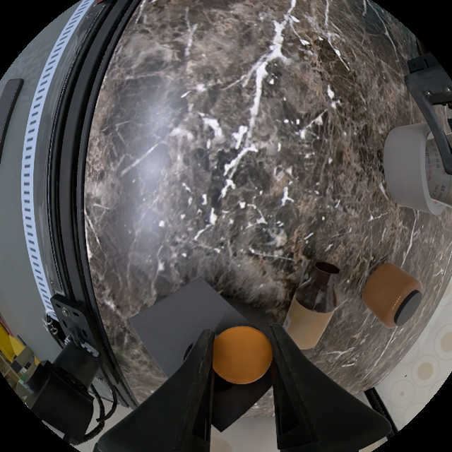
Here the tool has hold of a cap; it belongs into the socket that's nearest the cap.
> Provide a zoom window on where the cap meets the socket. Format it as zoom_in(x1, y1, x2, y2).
zoom_in(150, 250, 340, 440)
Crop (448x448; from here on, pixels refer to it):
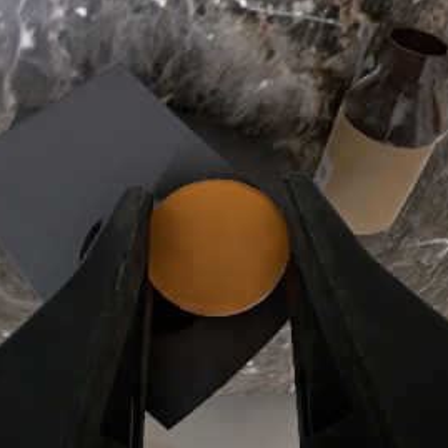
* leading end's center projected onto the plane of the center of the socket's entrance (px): (215,257)
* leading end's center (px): (217,254)
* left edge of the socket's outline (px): (79,259)
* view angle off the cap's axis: 11.7°

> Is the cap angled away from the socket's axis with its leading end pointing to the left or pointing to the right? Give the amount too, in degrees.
right, 11.8°

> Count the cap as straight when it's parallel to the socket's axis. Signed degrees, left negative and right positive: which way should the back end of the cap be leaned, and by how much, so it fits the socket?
+11.8°
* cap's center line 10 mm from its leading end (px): (215,246)
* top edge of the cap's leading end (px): (215,195)
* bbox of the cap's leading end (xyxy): [150, 196, 284, 316]

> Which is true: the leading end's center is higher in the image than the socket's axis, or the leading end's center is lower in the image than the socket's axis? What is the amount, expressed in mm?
higher, 2.5 mm

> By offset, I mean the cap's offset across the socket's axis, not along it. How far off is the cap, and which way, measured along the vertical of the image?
2.5 mm toward the top
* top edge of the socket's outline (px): (156,199)
